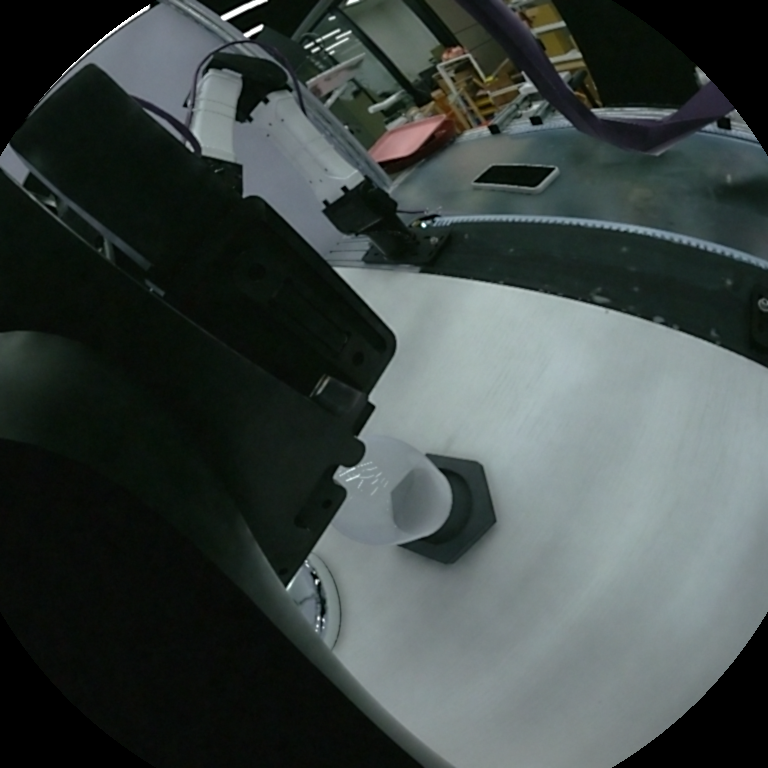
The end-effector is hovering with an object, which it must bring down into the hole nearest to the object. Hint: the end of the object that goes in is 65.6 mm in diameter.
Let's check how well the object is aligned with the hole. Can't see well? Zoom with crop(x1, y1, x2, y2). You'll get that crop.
crop(280, 400, 480, 600)
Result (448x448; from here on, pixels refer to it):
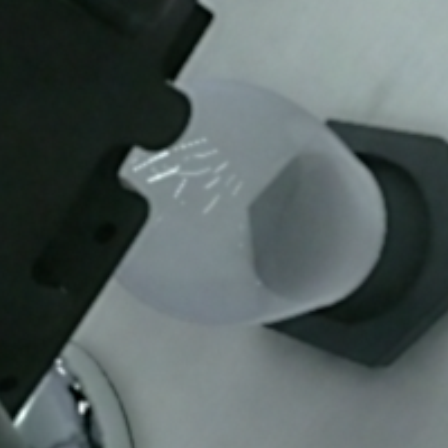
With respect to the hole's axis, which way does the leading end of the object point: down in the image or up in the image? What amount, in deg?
Up, 1°
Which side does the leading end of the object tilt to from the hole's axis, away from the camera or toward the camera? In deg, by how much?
Away, 4°
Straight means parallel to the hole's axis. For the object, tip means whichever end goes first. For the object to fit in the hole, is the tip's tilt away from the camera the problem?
Yes
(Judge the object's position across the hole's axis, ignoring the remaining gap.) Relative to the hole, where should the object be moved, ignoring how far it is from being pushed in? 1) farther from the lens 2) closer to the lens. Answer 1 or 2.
2
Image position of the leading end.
[308, 226]
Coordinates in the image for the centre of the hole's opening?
[348, 236]
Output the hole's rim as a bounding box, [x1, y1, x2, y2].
[274, 152, 431, 323]
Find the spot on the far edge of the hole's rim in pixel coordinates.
[279, 214]
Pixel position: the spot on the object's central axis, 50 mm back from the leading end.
[235, 206]
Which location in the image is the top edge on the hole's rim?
[375, 153]
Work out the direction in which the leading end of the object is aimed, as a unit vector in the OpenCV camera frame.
[0.56, 0.43, 0.71]
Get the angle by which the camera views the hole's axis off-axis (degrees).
30°
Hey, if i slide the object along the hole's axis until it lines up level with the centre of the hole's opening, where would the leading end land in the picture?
[318, 229]
